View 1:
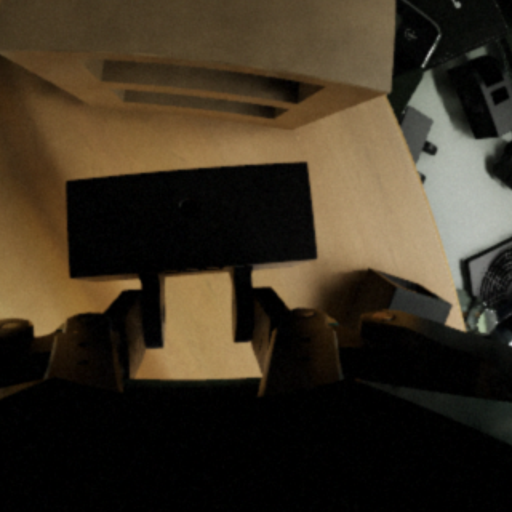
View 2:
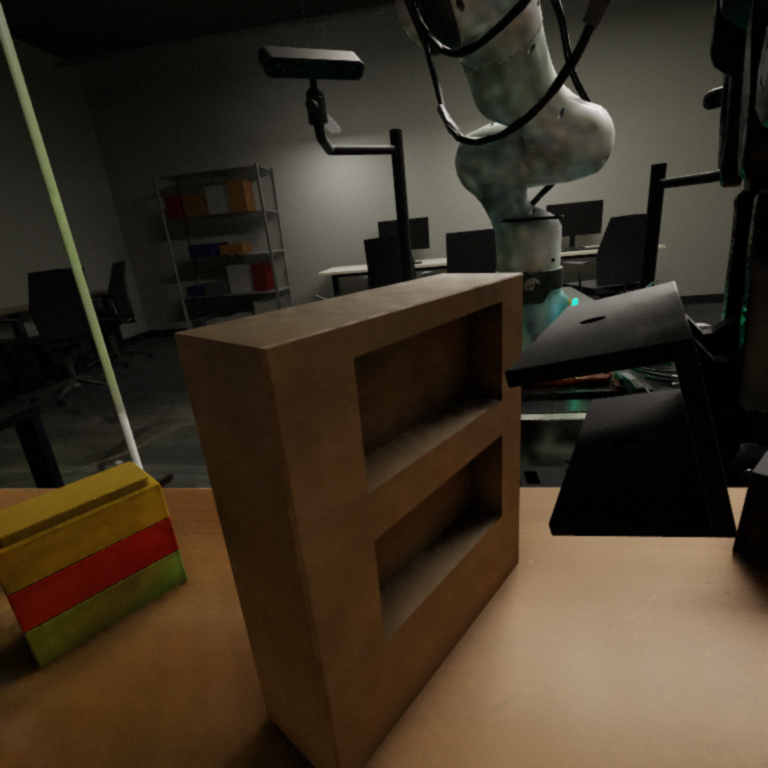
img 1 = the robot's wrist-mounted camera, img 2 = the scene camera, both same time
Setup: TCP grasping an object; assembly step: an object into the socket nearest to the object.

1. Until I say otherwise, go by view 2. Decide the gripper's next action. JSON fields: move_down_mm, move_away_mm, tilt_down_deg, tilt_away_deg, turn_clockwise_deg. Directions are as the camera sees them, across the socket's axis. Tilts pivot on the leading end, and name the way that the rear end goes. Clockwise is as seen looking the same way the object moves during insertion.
{"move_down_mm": 2.5, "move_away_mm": 1.1, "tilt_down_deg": 20, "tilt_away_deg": -4, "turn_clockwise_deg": 0}
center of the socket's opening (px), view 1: (199, 80)
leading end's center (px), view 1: (186, 183)
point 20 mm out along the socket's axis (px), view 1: (192, 135)
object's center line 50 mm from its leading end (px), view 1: (198, 330)
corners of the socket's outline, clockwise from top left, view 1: (74, 58), (326, 86), (297, 104), (101, 81)
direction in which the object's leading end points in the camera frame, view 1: [-0.08, -0.99, 0.09]
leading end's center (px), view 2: (560, 394)
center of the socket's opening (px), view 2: (445, 383)
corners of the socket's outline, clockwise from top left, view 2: (352, 355), (502, 301), (502, 400), (368, 493)
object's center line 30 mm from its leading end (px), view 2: (694, 372)
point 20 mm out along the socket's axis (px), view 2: (502, 393)
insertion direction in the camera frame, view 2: [-0.75, -0.15, 0.64]
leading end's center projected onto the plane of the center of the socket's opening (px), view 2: (444, 375)
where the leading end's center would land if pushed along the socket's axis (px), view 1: (199, 78)
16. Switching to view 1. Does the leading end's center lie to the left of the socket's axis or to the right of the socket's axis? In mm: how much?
left, 0.1 mm
